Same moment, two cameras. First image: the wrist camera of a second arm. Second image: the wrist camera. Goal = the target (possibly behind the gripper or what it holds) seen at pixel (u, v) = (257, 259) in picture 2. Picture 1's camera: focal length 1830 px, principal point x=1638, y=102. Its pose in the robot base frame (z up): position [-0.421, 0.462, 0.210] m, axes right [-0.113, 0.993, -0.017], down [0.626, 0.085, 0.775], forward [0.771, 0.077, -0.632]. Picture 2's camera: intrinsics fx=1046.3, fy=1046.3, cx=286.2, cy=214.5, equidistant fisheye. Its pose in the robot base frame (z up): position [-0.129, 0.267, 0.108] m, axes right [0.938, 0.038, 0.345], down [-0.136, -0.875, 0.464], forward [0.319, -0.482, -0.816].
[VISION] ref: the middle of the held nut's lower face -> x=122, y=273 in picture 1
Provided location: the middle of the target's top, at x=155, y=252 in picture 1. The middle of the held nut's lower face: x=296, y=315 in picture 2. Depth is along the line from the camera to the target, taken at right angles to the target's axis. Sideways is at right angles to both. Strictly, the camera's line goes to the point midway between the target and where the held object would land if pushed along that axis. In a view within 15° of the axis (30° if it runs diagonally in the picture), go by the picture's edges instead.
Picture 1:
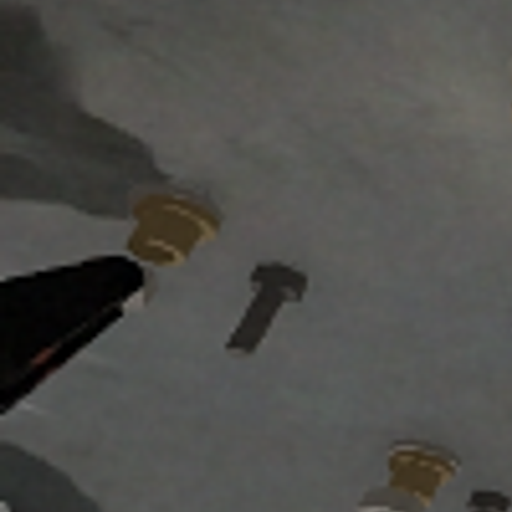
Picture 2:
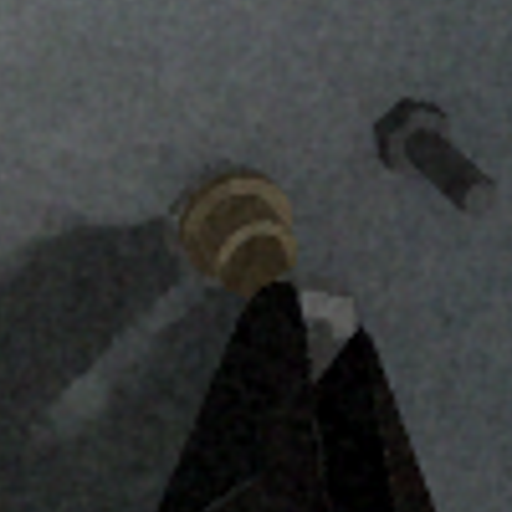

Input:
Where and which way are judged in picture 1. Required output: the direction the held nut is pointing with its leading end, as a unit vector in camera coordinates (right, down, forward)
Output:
[-0.05, -0.75, 0.66]
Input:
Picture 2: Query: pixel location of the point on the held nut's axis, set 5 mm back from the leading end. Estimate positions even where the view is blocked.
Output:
x=310, y=337
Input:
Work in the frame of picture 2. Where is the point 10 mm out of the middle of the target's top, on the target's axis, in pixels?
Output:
x=288, y=306
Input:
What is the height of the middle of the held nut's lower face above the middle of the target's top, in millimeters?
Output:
2.8 mm
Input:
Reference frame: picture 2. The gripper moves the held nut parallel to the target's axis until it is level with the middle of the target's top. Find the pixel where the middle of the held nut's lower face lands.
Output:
x=287, y=303
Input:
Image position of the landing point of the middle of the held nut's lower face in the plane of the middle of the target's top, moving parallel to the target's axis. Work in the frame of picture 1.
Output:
x=129, y=261
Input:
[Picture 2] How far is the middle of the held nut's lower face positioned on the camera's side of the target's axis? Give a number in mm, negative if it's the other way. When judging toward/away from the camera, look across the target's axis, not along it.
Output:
-7.7
